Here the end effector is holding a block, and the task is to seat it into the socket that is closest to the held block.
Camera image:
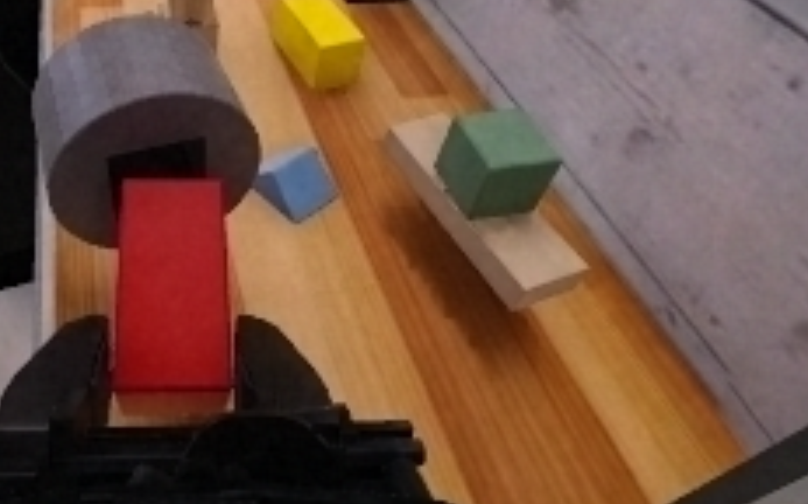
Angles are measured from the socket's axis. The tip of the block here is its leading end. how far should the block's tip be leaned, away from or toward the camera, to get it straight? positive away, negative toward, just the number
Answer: +9.4°

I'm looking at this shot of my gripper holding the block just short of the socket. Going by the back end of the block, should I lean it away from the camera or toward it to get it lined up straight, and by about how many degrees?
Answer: Toward the camera, 9.4°

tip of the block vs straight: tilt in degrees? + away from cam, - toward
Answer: -9.4°

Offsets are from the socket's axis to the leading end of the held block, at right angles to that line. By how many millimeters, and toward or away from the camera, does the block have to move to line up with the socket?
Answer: 3.8 mm toward the camera.

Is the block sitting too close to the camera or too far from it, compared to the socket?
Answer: Too far

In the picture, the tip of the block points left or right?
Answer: right

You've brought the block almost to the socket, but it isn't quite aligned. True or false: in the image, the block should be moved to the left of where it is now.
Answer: True

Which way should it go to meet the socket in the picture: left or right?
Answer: Left
